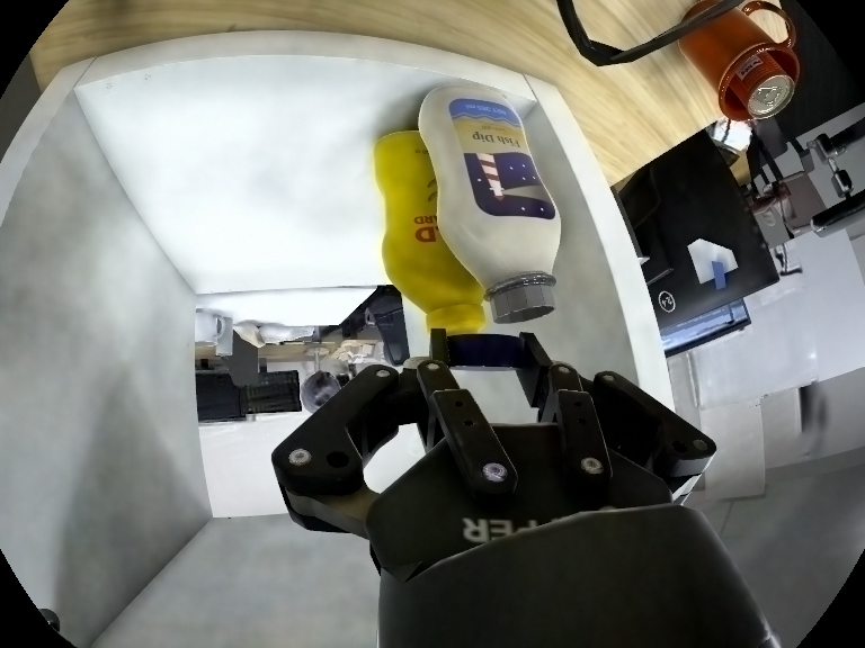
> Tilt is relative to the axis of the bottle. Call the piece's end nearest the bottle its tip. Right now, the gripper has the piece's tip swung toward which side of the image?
Right

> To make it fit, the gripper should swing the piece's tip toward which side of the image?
Left

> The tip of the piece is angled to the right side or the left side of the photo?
It is angled to the right side.

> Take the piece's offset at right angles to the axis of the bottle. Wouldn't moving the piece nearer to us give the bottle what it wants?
No

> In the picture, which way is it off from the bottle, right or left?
left

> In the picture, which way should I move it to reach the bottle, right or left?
right

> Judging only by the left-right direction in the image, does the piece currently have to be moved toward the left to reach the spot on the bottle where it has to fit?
No
